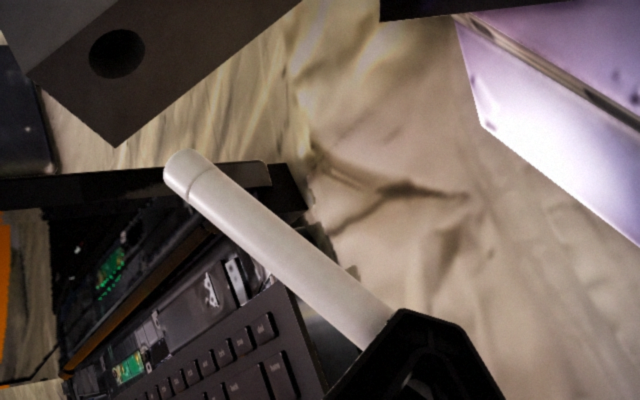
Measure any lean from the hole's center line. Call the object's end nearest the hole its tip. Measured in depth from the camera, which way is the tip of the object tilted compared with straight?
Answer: Toward the camera
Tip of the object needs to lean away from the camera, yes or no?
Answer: Yes
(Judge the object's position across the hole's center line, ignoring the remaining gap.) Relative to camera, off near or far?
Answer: Far
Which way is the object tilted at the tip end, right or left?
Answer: Left
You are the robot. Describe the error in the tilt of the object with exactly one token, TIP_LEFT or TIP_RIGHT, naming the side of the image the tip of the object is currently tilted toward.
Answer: TIP_LEFT
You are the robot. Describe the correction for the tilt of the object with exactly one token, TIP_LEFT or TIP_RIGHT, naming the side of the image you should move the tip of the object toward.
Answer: TIP_RIGHT
